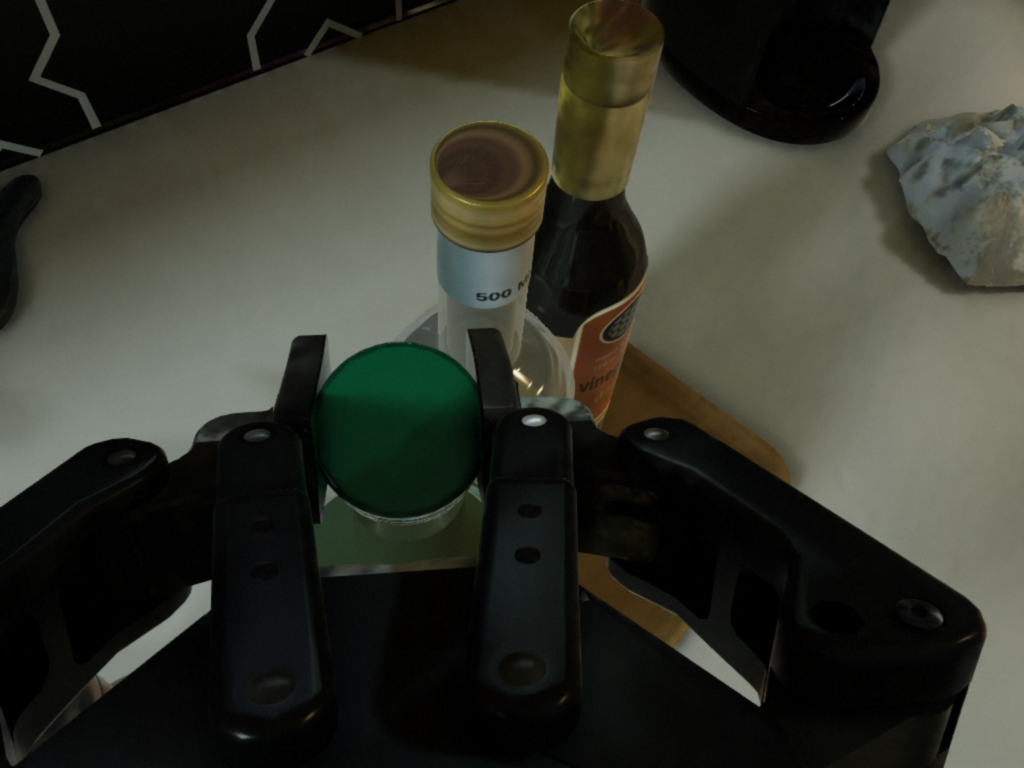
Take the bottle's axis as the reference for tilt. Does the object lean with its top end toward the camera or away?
toward

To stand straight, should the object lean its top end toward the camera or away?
away

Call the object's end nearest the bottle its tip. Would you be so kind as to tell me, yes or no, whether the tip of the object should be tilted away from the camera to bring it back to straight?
No
